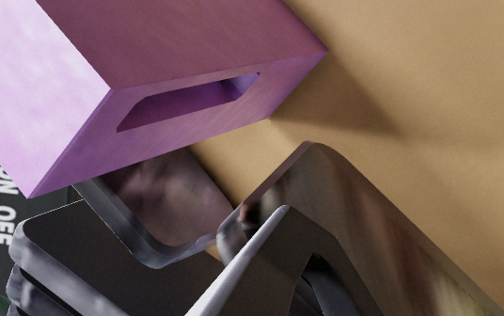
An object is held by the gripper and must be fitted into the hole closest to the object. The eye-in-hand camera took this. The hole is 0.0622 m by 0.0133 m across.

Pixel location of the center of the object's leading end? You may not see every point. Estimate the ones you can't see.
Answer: [264, 179]
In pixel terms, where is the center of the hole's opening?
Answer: [197, 98]
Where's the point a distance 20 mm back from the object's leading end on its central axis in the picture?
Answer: [327, 240]
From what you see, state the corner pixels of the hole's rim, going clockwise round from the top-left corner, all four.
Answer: [141, 96], [263, 71], [238, 100], [111, 134]
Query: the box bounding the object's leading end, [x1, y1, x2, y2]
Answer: [212, 137, 306, 232]
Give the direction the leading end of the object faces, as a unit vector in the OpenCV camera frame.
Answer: [-0.72, -0.70, 0.01]
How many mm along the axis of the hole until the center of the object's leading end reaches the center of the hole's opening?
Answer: 33.0 mm
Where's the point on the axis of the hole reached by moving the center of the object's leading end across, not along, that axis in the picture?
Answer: [276, 188]
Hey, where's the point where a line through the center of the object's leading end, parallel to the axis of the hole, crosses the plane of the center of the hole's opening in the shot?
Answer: [174, 76]
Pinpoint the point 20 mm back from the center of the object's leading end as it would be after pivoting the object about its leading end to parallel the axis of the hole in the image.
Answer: [322, 244]
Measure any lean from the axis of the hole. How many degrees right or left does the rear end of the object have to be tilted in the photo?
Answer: 4° left.
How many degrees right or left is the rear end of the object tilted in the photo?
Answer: 4° right.
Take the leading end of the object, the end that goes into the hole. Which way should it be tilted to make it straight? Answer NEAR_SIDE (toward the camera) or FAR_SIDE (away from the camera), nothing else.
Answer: FAR_SIDE
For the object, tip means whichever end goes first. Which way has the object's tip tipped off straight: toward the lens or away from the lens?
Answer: Toward the lens, by 9°.
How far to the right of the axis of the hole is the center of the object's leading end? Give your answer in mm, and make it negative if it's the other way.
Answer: -0.6
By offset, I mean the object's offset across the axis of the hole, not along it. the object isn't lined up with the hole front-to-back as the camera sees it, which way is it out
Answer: forward, toward the camera
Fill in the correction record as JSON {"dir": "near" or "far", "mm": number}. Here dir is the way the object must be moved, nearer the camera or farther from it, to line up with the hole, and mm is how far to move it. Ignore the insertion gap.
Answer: {"dir": "far", "mm": 26.4}
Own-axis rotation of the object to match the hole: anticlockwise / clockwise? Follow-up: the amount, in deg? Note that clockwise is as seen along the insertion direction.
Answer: 1° anticlockwise
